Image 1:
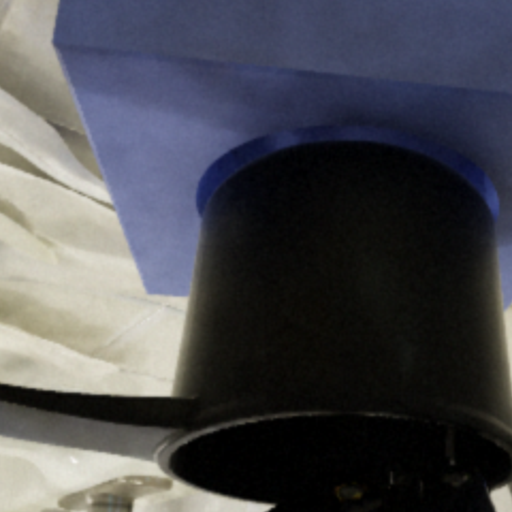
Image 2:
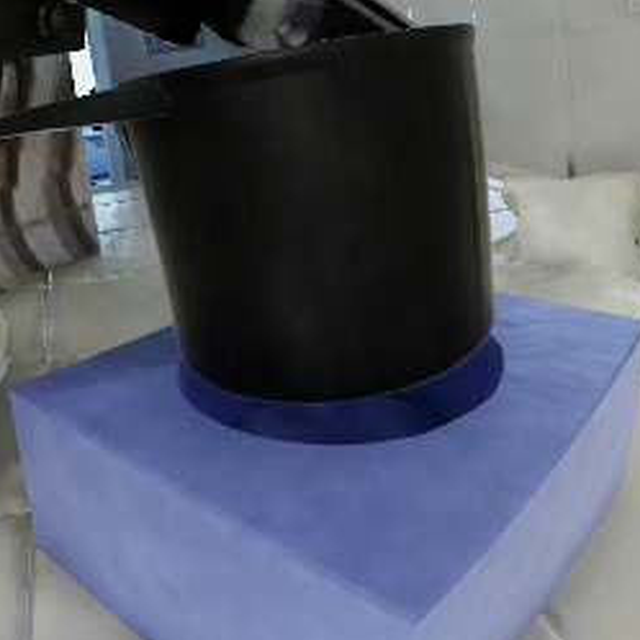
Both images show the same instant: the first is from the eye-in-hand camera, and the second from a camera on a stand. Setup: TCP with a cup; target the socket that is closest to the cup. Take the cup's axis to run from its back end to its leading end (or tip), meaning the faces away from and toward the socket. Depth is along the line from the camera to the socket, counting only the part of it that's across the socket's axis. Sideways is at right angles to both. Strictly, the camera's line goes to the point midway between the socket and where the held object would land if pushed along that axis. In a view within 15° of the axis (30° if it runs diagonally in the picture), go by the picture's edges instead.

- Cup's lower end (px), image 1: [349, 228]
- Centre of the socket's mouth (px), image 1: [349, 218]
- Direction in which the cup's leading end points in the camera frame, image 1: [-0.02, -0.92, 0.40]
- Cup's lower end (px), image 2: [339, 343]
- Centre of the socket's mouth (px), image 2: [342, 357]
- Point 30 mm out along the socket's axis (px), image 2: [338, 223]
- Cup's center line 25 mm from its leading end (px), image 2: [326, 230]
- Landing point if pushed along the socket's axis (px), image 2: [339, 357]
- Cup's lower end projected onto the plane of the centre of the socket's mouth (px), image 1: [349, 217]
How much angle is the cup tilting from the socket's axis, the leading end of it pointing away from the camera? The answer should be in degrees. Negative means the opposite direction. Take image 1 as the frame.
+6
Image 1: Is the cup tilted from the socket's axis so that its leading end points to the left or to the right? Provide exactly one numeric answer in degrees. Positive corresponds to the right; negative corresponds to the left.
-1
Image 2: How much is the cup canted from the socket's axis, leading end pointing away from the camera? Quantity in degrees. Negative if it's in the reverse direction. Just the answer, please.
-3
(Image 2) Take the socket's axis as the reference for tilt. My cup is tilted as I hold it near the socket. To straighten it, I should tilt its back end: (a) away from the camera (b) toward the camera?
b
